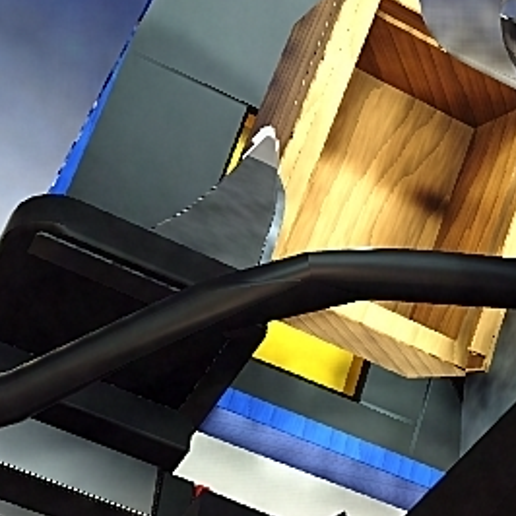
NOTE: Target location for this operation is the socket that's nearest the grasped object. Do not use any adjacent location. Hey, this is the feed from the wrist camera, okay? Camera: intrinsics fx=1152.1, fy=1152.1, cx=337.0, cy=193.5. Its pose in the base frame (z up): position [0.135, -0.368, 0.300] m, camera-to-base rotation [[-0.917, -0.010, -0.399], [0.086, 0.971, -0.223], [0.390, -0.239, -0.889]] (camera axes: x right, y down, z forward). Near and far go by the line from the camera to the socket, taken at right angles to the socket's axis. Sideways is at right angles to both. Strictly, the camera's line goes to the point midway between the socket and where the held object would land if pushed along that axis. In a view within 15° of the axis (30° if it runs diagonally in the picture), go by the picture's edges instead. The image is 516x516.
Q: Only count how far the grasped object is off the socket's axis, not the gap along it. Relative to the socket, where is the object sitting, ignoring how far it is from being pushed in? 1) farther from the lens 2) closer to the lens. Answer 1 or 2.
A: 2

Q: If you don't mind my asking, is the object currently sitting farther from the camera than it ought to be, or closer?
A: closer
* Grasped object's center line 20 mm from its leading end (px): [392, 181]
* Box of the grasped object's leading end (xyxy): [187, 23, 494, 378]
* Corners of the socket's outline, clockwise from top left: [249, 106], [422, 187], [358, 401], [167, 324]

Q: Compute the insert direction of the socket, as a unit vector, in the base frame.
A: [0.00, 0.00, -1.00]

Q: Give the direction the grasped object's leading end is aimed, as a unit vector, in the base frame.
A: [-0.04, -0.08, -1.00]

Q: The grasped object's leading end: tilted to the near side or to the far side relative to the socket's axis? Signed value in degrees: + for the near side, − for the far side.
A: -4

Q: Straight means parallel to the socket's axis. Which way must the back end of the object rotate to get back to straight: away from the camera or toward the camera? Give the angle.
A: Away from the camera, 4°
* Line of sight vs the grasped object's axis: 23°

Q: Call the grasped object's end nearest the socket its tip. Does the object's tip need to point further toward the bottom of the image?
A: Yes

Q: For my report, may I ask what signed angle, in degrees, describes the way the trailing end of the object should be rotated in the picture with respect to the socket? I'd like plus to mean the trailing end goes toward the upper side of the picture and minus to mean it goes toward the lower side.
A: +3°

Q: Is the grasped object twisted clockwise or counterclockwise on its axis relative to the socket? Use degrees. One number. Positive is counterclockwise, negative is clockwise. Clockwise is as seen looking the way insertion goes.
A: -1

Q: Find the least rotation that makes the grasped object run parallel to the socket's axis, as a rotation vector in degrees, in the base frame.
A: [5, -2, 0]
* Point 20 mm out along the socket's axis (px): [335, 234]
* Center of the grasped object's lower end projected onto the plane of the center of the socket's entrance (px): [249, 258]
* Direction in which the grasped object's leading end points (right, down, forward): [-0.36, 0.16, 0.92]
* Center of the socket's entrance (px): [302, 252]
